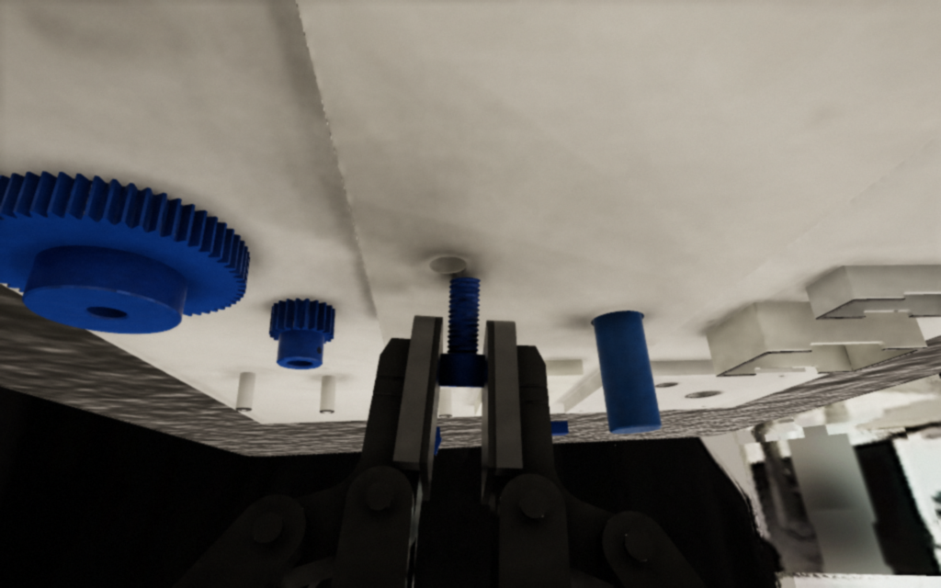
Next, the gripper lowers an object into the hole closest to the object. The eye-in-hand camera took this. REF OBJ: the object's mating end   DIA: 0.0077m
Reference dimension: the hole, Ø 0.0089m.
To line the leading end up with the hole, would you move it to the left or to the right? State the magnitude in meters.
0.0041 m left

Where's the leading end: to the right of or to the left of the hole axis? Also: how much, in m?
0.0041 m right

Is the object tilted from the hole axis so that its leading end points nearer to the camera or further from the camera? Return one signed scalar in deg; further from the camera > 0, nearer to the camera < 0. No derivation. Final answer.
-13

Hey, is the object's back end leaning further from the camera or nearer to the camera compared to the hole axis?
further

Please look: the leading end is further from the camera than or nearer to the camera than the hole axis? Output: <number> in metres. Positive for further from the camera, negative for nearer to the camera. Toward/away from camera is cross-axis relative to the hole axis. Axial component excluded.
+0.0041

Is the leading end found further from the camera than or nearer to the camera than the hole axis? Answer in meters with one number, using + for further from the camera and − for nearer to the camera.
+0.0041
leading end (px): (465, 280)
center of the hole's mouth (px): (447, 266)
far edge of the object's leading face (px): (465, 283)
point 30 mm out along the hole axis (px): (452, 386)
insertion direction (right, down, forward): [-0.05, -0.92, 0.39]
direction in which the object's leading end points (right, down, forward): [0.03, -0.98, 0.17]
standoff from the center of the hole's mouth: 0.0022 m
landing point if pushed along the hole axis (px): (464, 272)
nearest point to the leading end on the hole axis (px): (448, 274)
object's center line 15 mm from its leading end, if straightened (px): (467, 336)
